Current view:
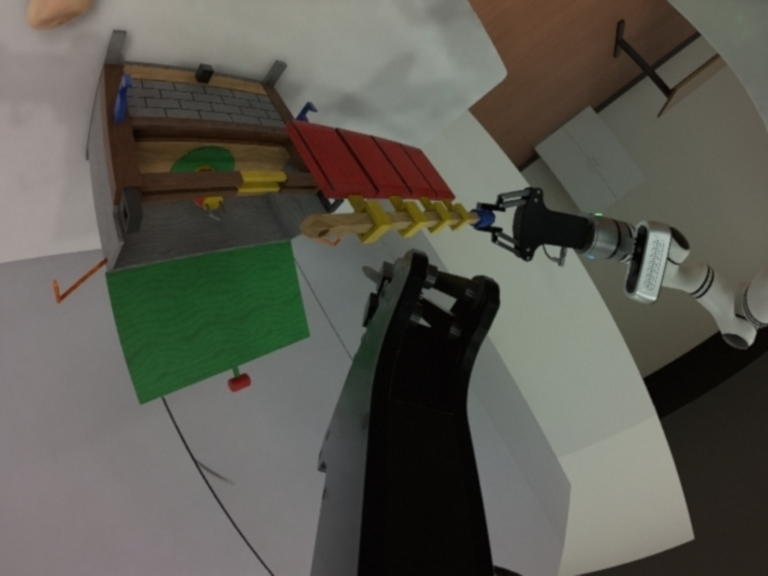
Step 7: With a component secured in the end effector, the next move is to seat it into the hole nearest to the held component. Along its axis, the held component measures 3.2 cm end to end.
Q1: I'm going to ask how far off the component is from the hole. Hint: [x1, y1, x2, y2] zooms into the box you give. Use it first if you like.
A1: [310, 200, 410, 300]
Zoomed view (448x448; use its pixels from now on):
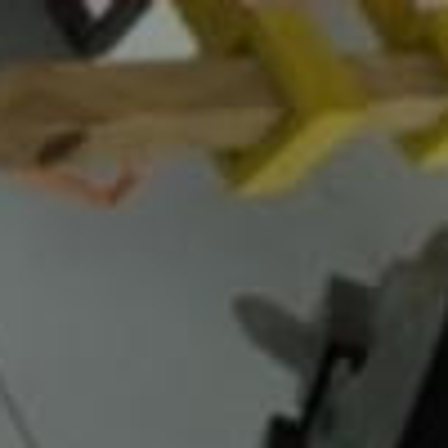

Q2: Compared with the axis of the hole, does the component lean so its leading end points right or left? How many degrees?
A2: left, 18.8 degrees

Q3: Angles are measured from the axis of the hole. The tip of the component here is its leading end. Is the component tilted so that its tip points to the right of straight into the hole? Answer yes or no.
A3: no
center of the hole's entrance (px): (61, 146)
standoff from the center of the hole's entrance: 26.8 mm
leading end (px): (237, 302)

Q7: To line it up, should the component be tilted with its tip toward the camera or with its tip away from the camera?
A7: Tilt it 18.6° with its tip toward the camera.
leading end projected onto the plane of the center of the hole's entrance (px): (119, 107)
